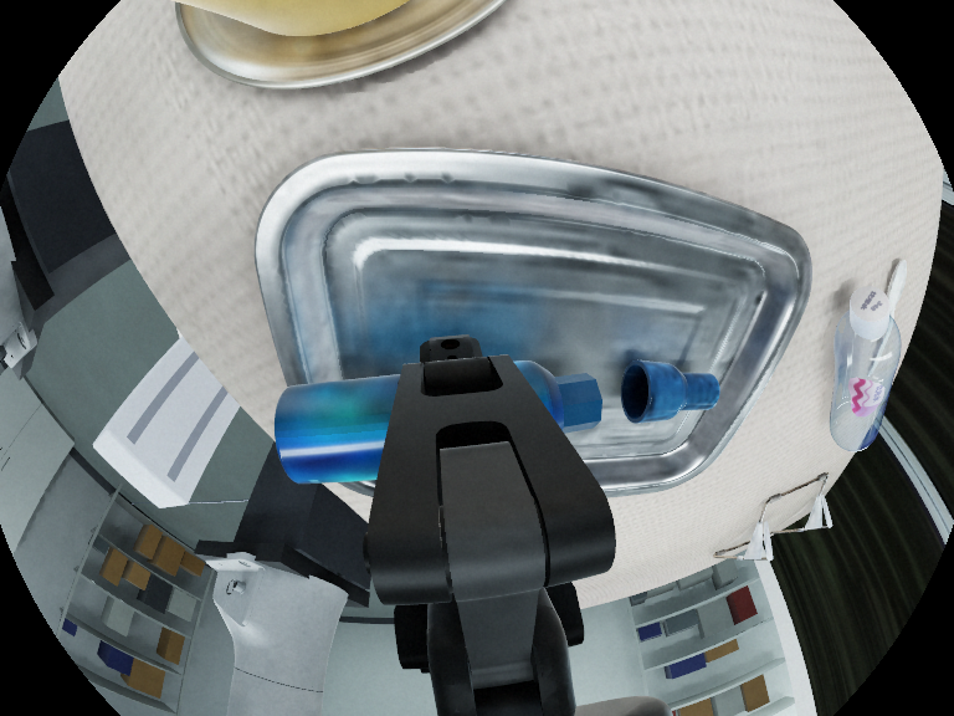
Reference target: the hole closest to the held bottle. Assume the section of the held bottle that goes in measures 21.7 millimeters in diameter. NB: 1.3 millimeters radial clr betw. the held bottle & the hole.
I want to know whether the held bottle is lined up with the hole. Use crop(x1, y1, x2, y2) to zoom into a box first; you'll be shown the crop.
crop(530, 300, 690, 460)
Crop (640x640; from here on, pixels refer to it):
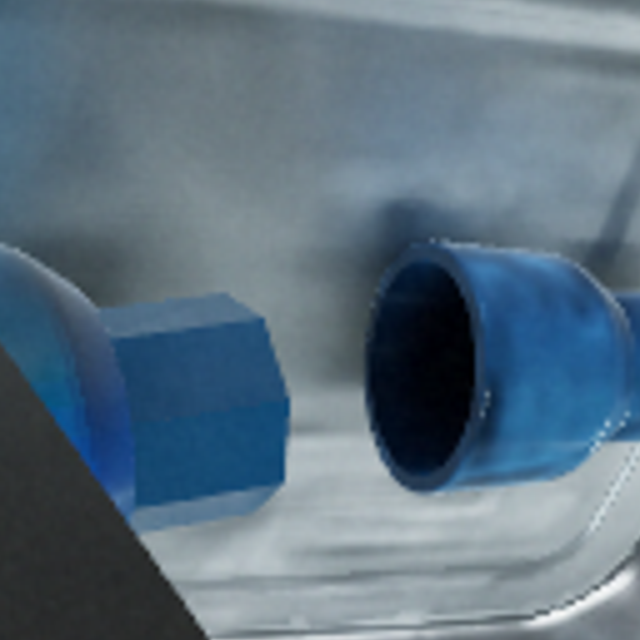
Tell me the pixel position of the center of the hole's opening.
[419, 368]
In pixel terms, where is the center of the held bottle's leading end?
[240, 402]
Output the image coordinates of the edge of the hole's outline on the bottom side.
[417, 477]
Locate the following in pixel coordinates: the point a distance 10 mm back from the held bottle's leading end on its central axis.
[153, 417]
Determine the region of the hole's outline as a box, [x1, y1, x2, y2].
[371, 260, 474, 476]
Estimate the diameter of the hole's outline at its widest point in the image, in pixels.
216
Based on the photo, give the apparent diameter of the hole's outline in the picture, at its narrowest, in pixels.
104
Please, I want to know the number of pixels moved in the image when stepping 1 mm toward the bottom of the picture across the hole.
8.8
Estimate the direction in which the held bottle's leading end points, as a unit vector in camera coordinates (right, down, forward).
[0.99, -0.11, 0.13]
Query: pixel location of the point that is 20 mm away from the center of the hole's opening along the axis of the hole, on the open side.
[262, 367]
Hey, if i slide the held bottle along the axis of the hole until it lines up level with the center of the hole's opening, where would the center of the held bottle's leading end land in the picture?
[440, 402]
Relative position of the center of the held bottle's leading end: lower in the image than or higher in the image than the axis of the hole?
Lower
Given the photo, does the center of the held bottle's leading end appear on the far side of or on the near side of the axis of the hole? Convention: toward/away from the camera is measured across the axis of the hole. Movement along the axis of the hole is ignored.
Near side
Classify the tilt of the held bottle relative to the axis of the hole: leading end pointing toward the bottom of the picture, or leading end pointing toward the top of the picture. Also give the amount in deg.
9° up
